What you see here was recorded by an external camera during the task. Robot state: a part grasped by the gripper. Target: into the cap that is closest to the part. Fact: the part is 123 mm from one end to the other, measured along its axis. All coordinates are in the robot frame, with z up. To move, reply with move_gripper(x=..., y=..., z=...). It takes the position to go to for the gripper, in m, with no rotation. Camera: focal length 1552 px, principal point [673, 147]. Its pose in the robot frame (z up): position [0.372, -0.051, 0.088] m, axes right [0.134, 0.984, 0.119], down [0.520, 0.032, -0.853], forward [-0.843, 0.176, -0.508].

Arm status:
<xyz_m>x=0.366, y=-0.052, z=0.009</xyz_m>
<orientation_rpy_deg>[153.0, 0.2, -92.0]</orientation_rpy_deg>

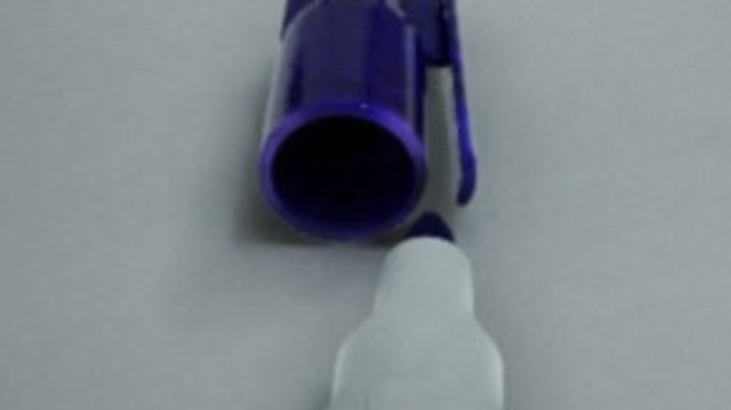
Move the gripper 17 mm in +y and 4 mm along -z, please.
move_gripper(x=0.366, y=-0.035, z=0.005)
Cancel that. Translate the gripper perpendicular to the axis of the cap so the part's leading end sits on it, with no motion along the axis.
move_gripper(x=0.366, y=-0.060, z=0.005)
